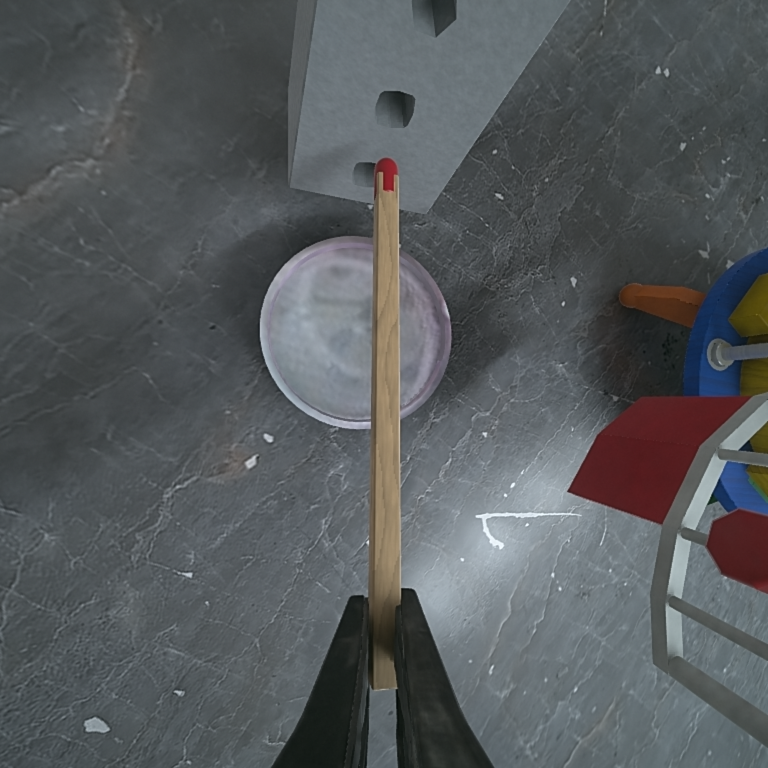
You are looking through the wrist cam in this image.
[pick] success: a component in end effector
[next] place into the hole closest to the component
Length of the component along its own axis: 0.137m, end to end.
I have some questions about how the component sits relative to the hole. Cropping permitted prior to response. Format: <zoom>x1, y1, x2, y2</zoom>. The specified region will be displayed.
<zoom>290, 50, 490, 250</zoom>
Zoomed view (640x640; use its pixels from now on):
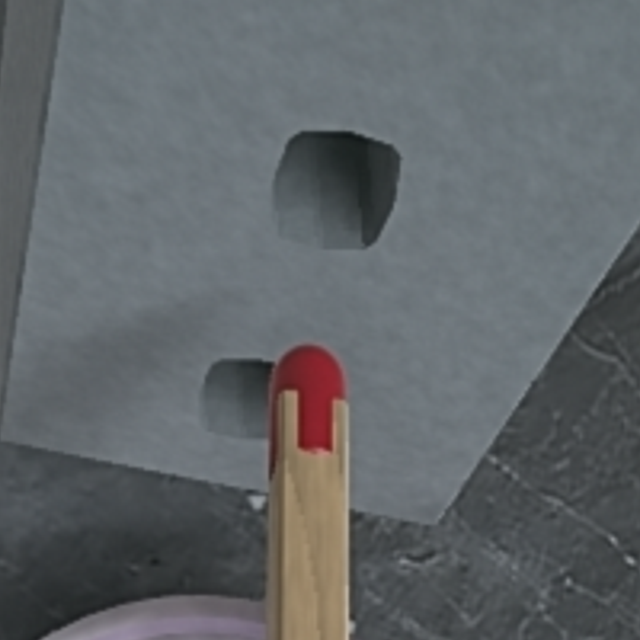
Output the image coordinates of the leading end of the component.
(308, 357)
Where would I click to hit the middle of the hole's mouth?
(334, 193)
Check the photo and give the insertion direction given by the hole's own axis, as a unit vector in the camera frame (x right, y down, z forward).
[-0.06, -0.97, 0.23]
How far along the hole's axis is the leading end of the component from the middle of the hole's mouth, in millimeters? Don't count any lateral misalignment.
18.1 mm
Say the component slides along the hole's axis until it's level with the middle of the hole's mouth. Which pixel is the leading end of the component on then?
(297, 204)
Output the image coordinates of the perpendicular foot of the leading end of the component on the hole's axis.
(346, 346)
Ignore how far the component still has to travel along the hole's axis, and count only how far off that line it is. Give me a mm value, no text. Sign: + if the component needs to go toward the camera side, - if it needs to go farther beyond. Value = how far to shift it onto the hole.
0.7
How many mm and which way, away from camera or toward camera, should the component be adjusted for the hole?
0.7 mm toward the camera.
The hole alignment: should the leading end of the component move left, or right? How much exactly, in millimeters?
Right, 3.7 mm
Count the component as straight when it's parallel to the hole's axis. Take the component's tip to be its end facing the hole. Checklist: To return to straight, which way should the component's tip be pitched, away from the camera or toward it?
The tip should be pitched 2° toward the camera.
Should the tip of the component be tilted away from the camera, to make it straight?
No
